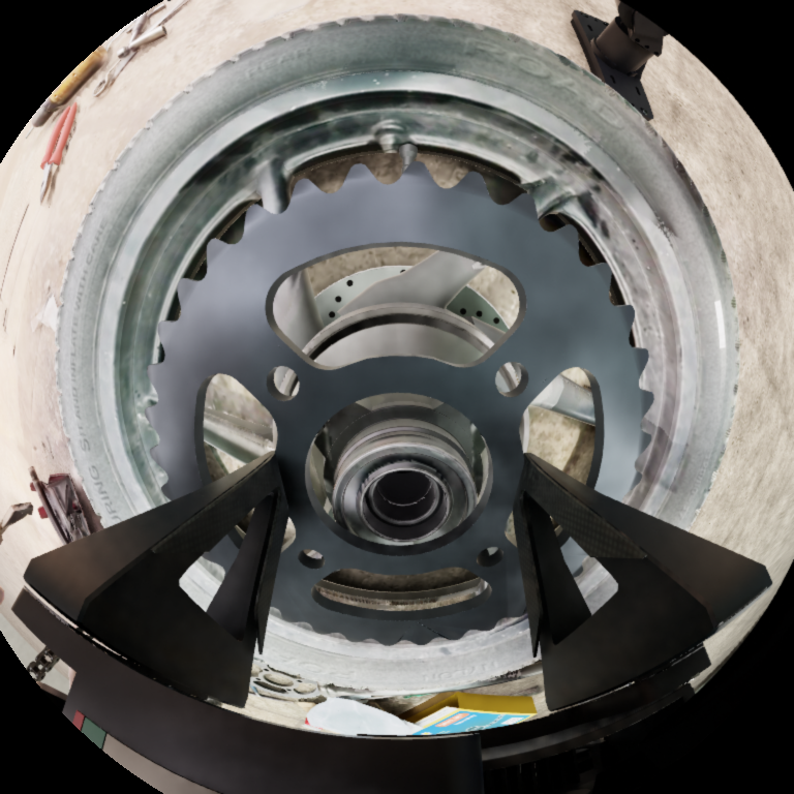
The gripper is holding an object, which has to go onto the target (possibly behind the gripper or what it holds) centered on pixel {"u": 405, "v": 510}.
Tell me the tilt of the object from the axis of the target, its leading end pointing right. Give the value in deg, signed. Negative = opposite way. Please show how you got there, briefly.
Leading end at (399, 477)
10 mm back along its center line: (398, 493)
If it were straight, that would be at (399, 492)
The difference has a component of 0.5 px left
At about 3.38 px/mm, that's 0.5 / 3.38 = 0.1 mm
Its back end leans asin(0.1 / 10) = 1° that way, so its leading end points right
=> 1

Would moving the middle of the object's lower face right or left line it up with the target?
right

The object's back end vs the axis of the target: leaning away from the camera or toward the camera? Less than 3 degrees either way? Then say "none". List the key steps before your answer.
If it were straight, the object would be seen about 28° from end-on
It's seen about 29° from end-on
Its back end leans 29 - 28 = 1° away from the camera, so its leading end points toward the camera
=> none

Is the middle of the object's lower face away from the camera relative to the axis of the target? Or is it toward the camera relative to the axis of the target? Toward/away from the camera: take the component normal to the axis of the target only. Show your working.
Leading end at (399, 477), target at (405, 510)
Gap along the axis ≈ 7.6 mm
Pushed straight on, it lands at (398, 466)
Its miss has a component of 43.8 px toward the camera
Scale that way ≈ 2.37 px/mm
Offset = 43.8 / 2.37 = 18.5 mm
=> toward
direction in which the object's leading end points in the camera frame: [0.01, -0.25, 0.97]
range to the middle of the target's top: 12.0 cm
